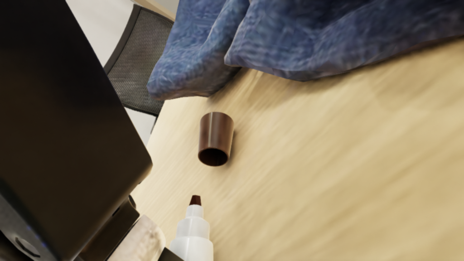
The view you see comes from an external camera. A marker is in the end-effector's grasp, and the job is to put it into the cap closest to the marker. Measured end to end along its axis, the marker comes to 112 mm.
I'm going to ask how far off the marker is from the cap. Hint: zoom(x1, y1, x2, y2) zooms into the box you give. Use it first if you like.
zoom(120, 100, 280, 260)
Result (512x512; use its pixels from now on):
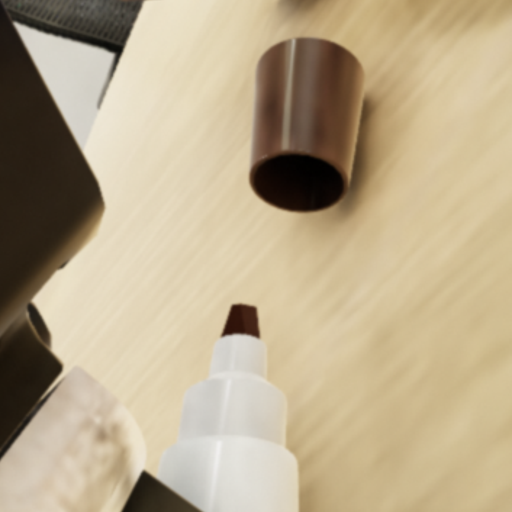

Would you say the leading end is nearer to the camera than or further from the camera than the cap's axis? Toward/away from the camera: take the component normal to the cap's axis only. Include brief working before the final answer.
Leading end at (246, 301), cap at (298, 183)
Gap along the axis ≈ 22.5 mm
Pushed straight in, it lands at (266, 169)
Its miss has a component of 10.2 px nearer to the camera
Scale that way ≈ 4.12 px/mm
Offset = 10.2 / 4.12 = 2.5 mm
So: nearer

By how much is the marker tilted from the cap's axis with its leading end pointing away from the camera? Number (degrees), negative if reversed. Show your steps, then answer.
Leading end at (246, 301)
20 mm back along its center line: (232, 456)
If it were straight, that would be at (224, 453)
The difference has a component of 2.2 px further from the camera
At about 3.35 px/mm, that's 2.2 / 3.35 = 0.7 mm
Its rear end leans asin(0.7 / 20) = 2° that way, so its leading end points nearer to the camera
So: -2

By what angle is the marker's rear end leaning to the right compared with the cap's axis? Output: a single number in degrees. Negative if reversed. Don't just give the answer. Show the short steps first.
Leading end at (246, 301)
20 mm back along its center line: (232, 456)
If it were straight, that would be at (224, 453)
The difference has a component of 8.0 px to the right
At about 8.65 px/mm, that's 8.0 / 8.65 = 0.9 mm
Its rear end leans asin(0.9 / 20) = 3° that way, so its leading end points to the left
So: 3

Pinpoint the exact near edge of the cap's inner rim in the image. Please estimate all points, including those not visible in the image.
(303, 154)

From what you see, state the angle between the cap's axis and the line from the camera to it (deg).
52

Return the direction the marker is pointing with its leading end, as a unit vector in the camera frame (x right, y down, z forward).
[0.00, -0.74, 0.67]

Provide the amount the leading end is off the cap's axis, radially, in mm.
5.7
